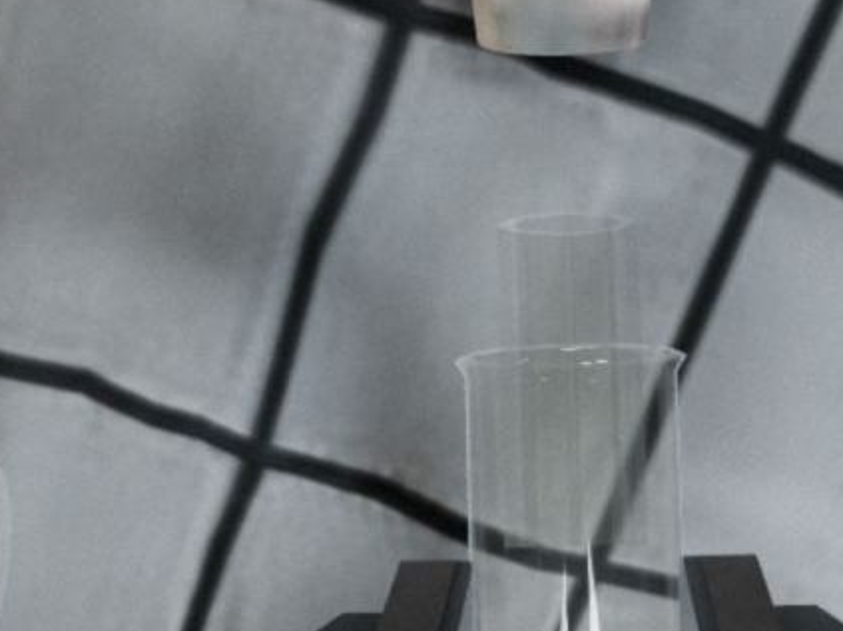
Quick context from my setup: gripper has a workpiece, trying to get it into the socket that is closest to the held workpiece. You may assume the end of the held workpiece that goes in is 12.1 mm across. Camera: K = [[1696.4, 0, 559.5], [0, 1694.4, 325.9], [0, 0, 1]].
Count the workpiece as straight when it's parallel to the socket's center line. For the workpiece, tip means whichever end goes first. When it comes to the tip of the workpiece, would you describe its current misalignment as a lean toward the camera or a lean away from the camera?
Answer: Away
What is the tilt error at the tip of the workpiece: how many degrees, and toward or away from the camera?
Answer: 24° away from the camera
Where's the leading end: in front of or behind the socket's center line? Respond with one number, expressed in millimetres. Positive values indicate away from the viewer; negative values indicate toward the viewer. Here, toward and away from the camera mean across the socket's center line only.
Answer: 2.2
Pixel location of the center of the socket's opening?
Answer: (561, 43)
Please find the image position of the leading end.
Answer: (566, 223)
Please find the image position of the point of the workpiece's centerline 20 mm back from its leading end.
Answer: (573, 441)
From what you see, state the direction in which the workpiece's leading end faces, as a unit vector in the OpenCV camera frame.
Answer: [-0.03, -0.99, 0.11]
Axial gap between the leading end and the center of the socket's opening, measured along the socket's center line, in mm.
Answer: 16.8 mm
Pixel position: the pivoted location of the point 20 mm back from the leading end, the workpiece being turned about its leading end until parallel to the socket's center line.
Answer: (569, 427)
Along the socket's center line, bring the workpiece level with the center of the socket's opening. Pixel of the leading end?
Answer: (564, 40)
